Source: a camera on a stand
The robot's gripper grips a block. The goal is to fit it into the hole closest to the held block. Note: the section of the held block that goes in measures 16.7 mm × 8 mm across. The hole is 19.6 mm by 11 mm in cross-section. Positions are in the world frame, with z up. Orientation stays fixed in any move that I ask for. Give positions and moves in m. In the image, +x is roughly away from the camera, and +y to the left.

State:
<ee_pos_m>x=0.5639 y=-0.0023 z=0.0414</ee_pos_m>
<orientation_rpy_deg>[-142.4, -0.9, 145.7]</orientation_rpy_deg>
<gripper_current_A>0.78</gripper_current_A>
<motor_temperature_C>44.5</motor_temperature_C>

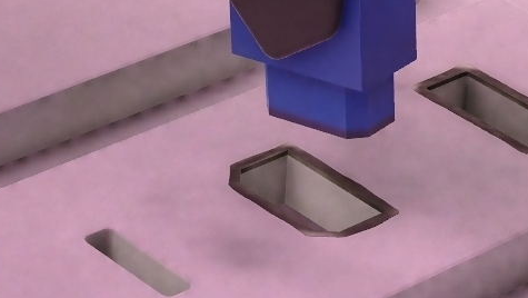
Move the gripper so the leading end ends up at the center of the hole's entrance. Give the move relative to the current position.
x=-0.0002 y=0.0019 z=-0.0118
